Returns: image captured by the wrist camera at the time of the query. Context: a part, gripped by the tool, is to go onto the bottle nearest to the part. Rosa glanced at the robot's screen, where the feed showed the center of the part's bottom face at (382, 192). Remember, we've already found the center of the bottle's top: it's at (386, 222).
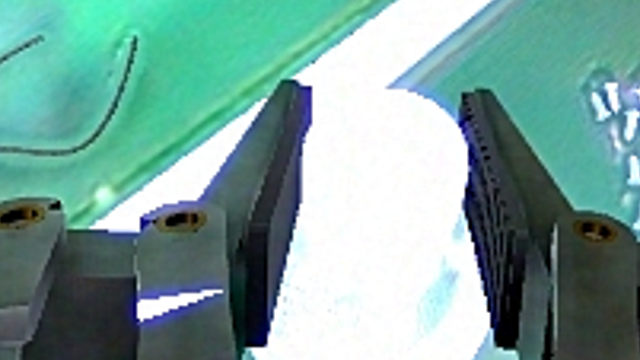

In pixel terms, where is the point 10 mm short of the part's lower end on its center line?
(385, 168)

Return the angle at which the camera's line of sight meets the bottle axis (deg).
14

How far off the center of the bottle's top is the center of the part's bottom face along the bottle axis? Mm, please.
Can't tell exactly when looking along the axis: probably 10 to 29 mm. A look from the side would settle it.

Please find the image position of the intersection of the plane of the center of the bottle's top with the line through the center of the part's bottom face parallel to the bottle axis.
(378, 221)

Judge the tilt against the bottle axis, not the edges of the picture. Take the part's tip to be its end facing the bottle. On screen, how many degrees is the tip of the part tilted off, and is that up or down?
13°, down

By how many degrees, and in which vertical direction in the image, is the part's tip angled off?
13° down
